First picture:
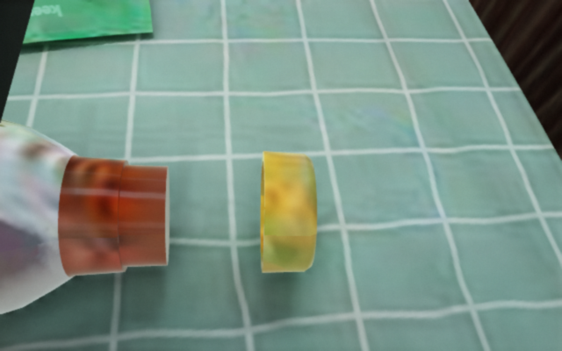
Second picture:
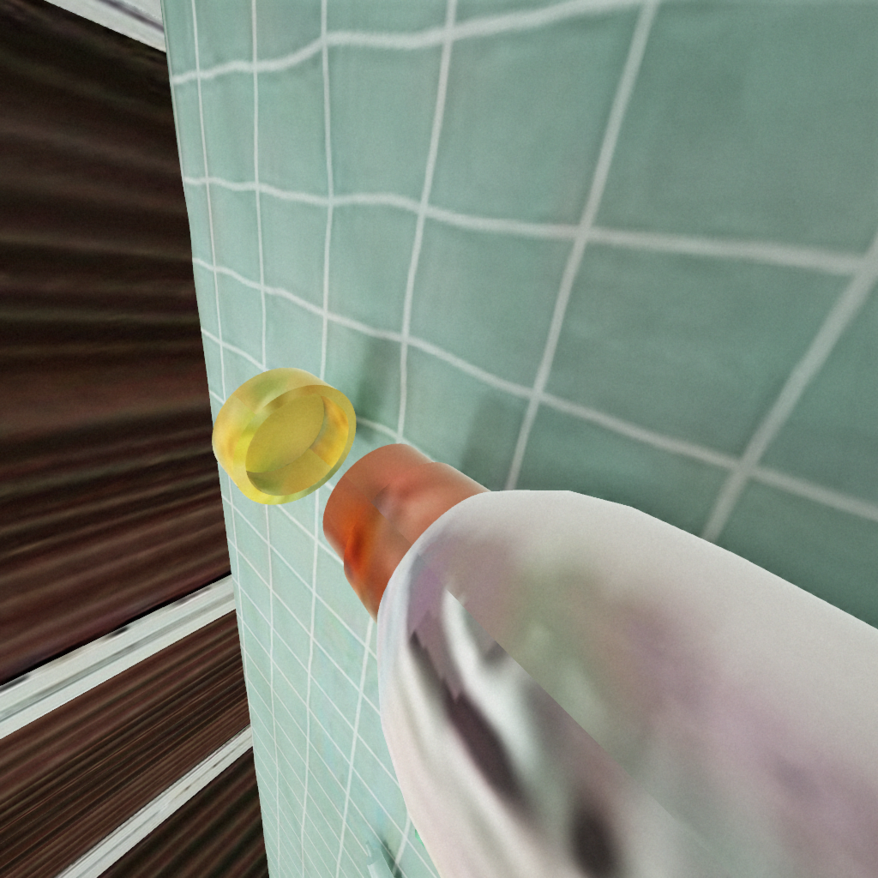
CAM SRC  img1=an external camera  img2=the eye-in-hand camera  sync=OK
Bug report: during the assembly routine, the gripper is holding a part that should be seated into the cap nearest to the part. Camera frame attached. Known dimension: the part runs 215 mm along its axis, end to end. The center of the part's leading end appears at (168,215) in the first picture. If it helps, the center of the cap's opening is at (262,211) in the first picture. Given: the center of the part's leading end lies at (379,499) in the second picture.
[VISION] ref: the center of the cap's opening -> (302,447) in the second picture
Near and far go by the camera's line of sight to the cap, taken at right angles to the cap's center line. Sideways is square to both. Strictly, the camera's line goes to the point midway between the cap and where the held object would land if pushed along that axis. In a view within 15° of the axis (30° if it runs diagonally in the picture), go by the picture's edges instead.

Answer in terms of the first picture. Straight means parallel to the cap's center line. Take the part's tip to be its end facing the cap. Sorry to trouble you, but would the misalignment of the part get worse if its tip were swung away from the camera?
Yes
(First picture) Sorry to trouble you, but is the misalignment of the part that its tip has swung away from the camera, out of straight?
Yes
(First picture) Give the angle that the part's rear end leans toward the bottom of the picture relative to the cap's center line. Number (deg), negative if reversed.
1
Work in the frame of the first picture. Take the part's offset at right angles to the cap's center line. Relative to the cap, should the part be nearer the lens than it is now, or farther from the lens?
Nearer
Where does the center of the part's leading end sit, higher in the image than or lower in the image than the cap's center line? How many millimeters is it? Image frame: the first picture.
Lower, 1.6 mm
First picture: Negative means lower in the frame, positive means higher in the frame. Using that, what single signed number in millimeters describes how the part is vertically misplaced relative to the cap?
-1.6 mm
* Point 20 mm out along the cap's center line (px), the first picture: (205,210)
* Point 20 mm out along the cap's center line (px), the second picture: (341,479)
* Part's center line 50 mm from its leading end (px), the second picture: (524,631)
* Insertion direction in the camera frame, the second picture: [-0.74, -0.46, 0.48]
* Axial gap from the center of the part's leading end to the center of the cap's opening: 33.1 mm
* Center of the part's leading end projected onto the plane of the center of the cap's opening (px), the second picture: (310,443)
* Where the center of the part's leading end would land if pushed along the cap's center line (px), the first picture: (262,215)
